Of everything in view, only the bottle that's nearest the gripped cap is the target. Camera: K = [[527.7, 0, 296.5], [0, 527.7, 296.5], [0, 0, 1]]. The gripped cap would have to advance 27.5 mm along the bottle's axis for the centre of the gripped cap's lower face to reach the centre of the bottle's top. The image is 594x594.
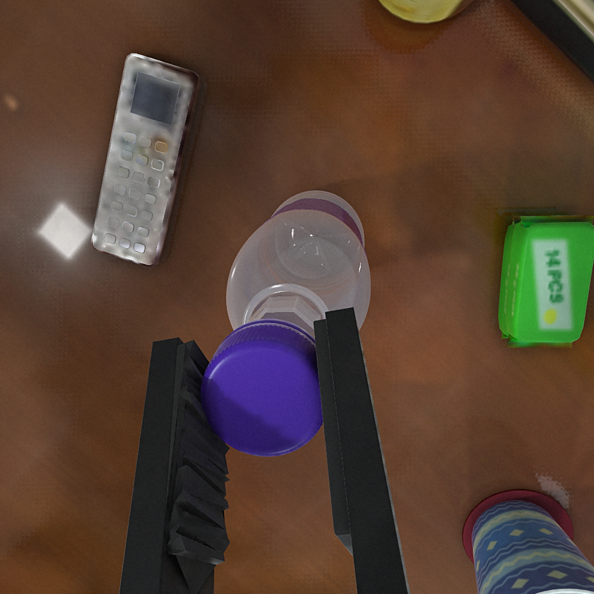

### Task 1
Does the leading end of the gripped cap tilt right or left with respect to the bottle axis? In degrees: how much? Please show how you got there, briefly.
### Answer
Leading end at (271, 372)
10 mm back along its center line: (266, 390)
If it were straight, that would be at (266, 389)
The difference has a component of 0.5 px right
At about 4.18 px/mm, that's 0.5 / 4.18 = 0.1 mm
Its tail end leans asin(0.1 / 10) = 1° that way, so its leading end points left
=> 1 degree left
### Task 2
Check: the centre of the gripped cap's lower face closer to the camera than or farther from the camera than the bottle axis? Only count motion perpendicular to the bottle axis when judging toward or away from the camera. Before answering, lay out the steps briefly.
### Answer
Leading end at (271, 372), bottle at (281, 343)
Gap along the axis ≈ 27.5 mm
Pushed straight on, it lands at (283, 336)
Its miss has a component of 7.1 px closer to the camera
Scale that way ≈ 3.04 px/mm
Offset = 7.1 / 3.04 = 2.3 mm
=> closer
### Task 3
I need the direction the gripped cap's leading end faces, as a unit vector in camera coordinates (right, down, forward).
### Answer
[0.07, -0.28, 0.96]
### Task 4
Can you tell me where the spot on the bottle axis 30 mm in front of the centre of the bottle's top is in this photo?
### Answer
(268, 384)
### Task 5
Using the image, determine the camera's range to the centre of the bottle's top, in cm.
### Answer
16.4 cm
